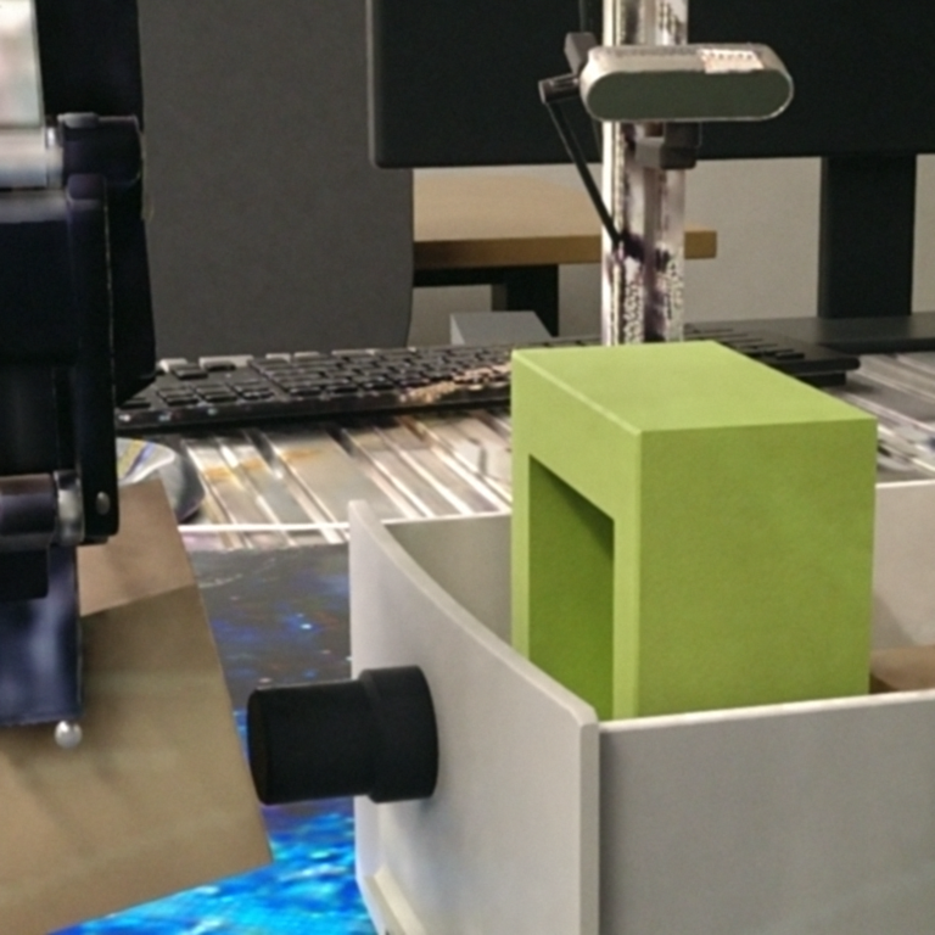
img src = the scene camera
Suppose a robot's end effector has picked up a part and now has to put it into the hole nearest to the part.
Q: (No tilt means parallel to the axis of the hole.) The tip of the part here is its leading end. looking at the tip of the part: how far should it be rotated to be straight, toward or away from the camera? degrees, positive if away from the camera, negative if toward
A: +5°
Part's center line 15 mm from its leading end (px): (141, 685)
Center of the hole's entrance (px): (568, 634)
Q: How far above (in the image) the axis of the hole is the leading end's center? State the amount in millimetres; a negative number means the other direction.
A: 0
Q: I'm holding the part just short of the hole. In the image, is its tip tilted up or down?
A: Up
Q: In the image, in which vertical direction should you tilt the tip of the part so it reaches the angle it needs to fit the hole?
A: Down
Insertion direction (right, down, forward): [0.97, -0.06, 0.23]
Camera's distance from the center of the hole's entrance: 44.7 cm
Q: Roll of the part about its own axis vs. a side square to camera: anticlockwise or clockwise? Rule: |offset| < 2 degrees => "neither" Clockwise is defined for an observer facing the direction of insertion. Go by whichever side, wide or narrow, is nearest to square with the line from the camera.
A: Clockwise
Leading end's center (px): (216, 663)
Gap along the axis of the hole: 71 mm
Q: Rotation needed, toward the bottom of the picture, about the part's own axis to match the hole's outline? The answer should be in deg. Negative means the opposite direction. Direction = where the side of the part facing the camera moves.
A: -6
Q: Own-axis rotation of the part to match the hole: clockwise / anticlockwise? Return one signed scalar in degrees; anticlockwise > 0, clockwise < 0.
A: 6
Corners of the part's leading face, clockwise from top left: (160, 475), (197, 581), (276, 865), (231, 731)
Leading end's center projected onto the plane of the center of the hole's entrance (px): (568, 635)
